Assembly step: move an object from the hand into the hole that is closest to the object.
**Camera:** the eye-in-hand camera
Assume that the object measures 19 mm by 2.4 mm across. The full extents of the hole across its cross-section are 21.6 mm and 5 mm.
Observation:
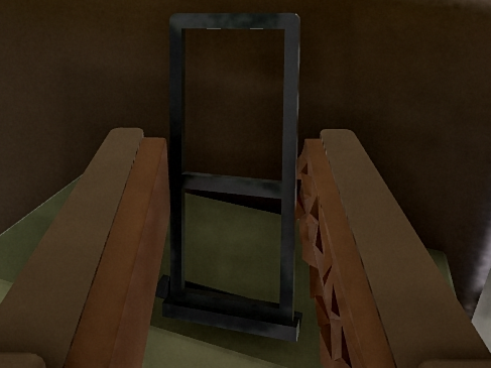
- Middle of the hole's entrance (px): (225, 303)
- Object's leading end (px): (228, 323)
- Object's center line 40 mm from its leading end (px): (231, 32)
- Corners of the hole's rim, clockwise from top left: (169, 277), (295, 312), (290, 334), (157, 295)
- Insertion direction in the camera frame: [-0.09, 0.96, 0.26]
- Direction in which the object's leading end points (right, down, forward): [-0.01, 1.00, 0.09]
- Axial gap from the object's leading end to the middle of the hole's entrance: 4.7 mm
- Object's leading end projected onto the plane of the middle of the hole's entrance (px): (225, 351)
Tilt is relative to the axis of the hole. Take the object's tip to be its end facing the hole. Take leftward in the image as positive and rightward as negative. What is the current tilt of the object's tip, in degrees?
-5.3°
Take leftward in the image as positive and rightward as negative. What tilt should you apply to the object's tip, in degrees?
5.3°
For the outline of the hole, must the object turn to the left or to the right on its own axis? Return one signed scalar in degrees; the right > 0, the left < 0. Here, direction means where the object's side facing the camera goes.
1.2
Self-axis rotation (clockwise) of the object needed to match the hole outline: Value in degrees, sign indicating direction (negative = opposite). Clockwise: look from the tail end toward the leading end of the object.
-1.2
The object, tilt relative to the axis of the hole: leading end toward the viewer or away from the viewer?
Toward
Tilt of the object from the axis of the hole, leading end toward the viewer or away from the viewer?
Toward
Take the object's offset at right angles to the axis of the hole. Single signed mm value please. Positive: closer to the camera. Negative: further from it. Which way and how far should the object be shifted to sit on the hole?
-9.5
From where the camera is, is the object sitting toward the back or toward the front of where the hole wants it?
front
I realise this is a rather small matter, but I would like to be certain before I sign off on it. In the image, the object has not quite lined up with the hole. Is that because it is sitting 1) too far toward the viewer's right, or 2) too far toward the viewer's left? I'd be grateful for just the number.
1
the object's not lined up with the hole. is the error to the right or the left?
to the right
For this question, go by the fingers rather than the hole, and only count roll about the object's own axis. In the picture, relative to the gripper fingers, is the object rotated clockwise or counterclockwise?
It's rotated clockwise.
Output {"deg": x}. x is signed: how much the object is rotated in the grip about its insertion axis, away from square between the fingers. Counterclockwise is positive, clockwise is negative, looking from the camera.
{"deg": -16.3}
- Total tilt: 10.7 degrees
